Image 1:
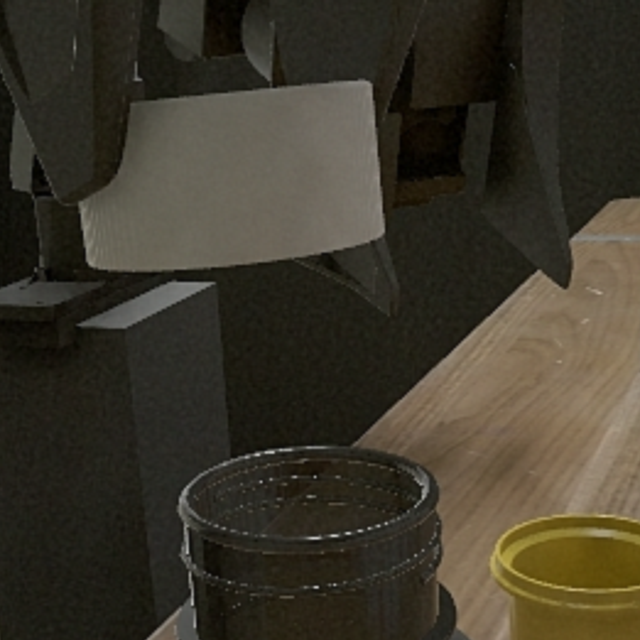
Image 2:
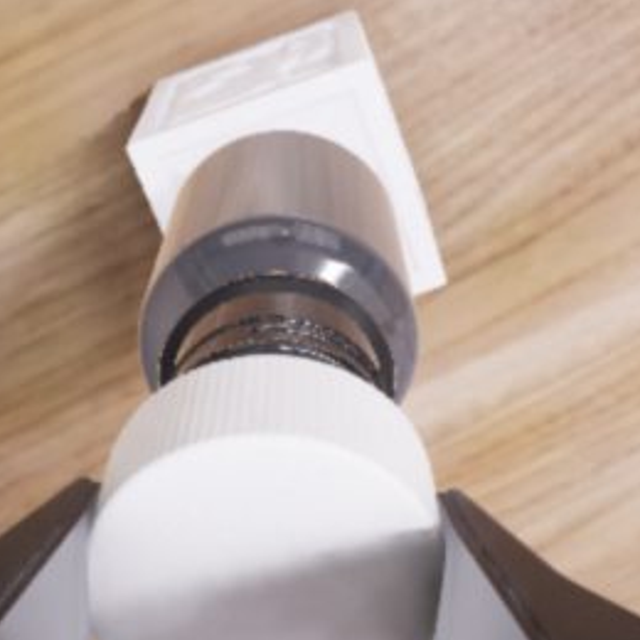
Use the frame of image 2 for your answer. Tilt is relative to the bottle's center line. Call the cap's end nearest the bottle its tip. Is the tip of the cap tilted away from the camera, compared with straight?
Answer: Yes
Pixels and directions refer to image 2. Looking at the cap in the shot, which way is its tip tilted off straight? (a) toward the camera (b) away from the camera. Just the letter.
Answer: b
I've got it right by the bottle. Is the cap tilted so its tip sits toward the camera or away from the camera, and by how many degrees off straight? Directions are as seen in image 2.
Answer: Tip away from the camera, 4°
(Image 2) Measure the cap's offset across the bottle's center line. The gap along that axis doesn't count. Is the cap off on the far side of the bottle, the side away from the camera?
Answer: No
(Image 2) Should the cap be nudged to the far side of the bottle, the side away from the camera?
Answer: Yes
